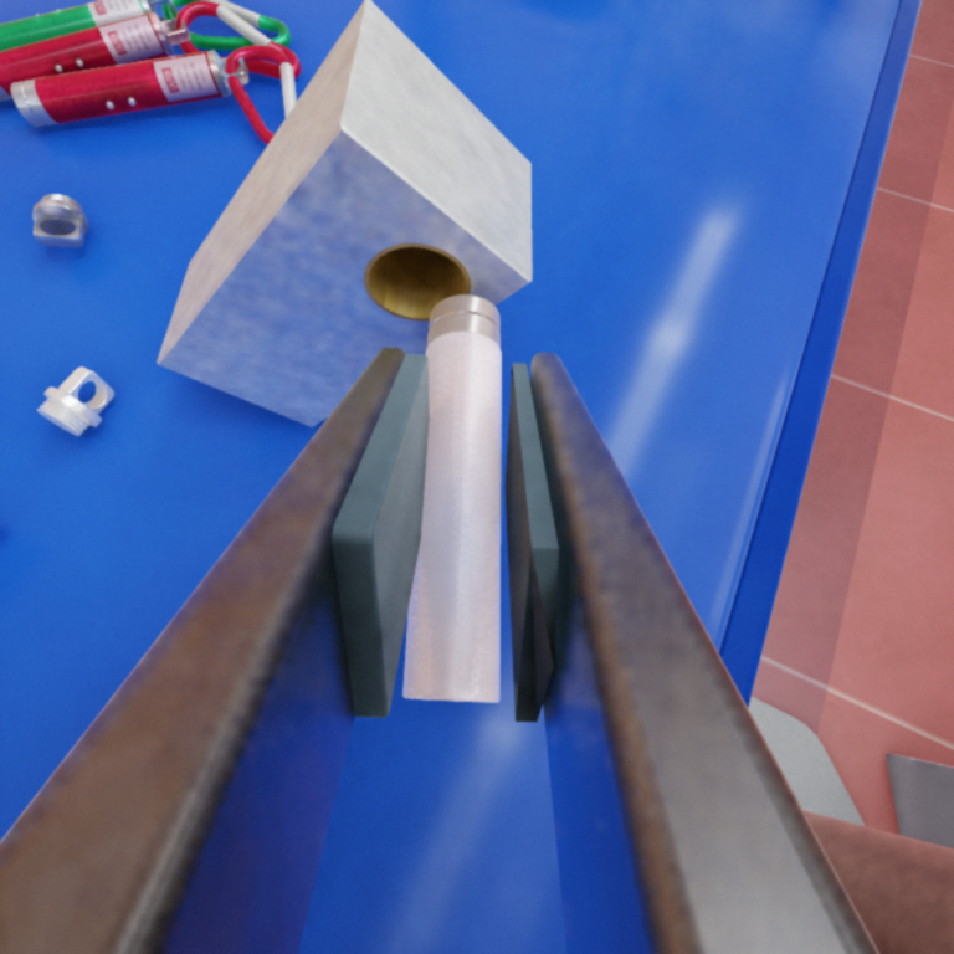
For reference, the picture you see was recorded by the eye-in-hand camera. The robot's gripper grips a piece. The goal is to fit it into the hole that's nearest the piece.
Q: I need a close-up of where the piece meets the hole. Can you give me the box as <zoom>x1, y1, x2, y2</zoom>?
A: <zoom>210, 160, 700, 650</zoom>
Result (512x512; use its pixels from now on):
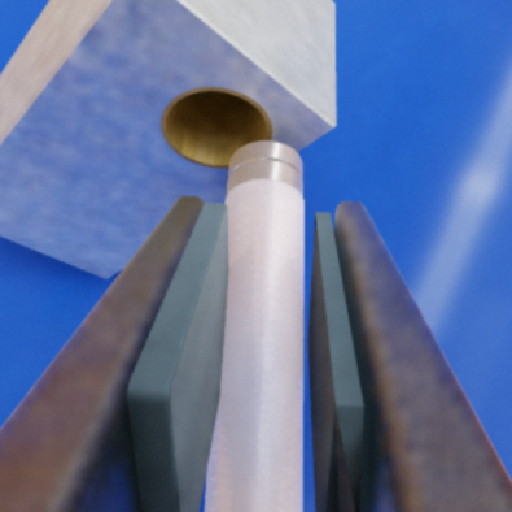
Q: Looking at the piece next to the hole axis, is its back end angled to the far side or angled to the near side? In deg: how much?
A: Far side, 2 degrees
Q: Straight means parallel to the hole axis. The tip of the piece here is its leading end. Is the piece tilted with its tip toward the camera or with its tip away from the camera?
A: It's tilted 2° with its tip toward the camera.
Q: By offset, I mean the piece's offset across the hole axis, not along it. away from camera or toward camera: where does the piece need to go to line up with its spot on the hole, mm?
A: toward camera, 2.2 mm
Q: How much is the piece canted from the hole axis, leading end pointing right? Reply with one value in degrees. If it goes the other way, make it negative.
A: 0
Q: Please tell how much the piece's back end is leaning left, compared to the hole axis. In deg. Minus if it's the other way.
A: 0
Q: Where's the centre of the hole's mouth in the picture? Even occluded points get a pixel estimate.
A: (216, 131)
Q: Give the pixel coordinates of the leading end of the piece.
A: (266, 159)
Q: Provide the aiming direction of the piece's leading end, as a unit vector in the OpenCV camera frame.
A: [0.04, -0.92, 0.39]
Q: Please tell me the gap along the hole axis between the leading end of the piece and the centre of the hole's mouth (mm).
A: 2.7 mm
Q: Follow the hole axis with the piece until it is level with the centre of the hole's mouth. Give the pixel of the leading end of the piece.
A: (267, 146)
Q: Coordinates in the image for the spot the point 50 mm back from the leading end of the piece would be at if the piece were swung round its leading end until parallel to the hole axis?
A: (249, 467)
